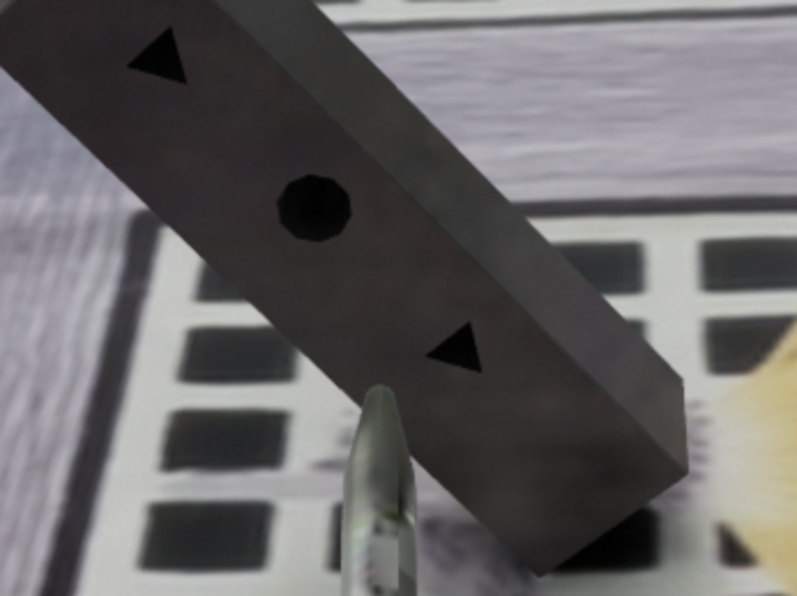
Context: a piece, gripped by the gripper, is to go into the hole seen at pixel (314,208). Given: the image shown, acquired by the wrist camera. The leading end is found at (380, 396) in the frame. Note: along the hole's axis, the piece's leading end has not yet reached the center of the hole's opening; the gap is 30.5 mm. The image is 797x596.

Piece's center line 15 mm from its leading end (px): (377, 486)
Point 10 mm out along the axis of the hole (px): (306, 257)
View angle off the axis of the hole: 27°
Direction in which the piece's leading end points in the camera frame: [0.08, -0.60, 0.79]
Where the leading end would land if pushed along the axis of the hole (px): (397, 237)
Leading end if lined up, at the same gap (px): (289, 365)
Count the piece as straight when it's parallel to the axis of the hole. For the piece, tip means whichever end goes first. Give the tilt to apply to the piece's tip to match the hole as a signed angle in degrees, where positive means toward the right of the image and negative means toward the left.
+2°
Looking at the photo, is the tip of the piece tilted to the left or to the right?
To the left.
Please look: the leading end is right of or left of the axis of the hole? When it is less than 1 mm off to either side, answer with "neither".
Right
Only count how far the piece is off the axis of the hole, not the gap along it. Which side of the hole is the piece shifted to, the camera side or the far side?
The far side, 2.0 mm.
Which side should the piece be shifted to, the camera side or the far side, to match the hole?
The camera side, 2.0 mm.
